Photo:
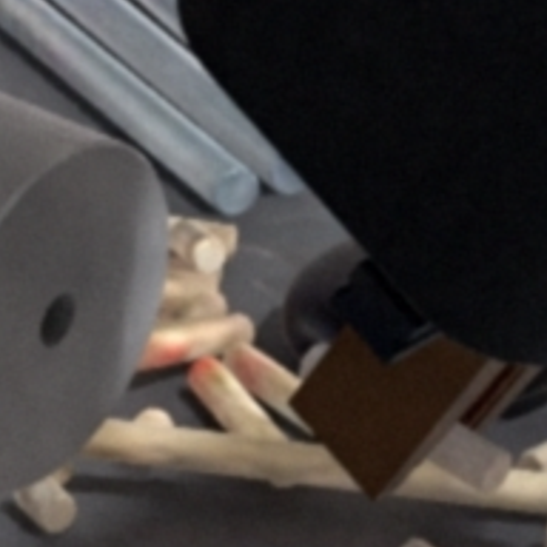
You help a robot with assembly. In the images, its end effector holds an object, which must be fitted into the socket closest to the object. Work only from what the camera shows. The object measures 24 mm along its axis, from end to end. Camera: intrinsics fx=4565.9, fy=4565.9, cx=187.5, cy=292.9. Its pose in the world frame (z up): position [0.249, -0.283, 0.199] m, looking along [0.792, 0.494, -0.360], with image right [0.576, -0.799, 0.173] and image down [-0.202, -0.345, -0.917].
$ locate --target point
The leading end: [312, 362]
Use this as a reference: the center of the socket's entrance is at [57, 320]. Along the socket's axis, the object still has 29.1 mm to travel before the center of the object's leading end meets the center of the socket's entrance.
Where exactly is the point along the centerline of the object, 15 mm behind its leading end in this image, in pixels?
[430, 433]

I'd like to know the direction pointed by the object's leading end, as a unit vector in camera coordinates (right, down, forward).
[-0.77, -0.46, 0.45]

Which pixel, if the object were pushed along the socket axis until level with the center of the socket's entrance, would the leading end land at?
[83, 263]

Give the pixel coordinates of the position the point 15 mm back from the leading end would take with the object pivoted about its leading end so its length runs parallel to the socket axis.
[435, 416]

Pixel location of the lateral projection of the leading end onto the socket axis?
[285, 421]

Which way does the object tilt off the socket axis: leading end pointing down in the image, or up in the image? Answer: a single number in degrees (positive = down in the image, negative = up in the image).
-7

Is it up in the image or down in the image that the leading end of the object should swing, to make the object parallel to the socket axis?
Down

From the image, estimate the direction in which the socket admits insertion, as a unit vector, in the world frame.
[0.00, 1.00, 0.00]

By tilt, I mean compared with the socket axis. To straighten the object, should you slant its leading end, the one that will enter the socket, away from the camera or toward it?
away

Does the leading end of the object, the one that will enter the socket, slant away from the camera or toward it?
toward

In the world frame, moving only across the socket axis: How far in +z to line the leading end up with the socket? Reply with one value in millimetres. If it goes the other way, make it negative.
-5.8

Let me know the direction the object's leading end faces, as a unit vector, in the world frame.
[0.01, 0.99, 0.13]

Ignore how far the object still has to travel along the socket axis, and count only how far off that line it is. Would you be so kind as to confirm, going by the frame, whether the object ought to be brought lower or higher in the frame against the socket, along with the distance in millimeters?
Lower, 6.5 mm

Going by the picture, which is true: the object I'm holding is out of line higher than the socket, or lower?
higher
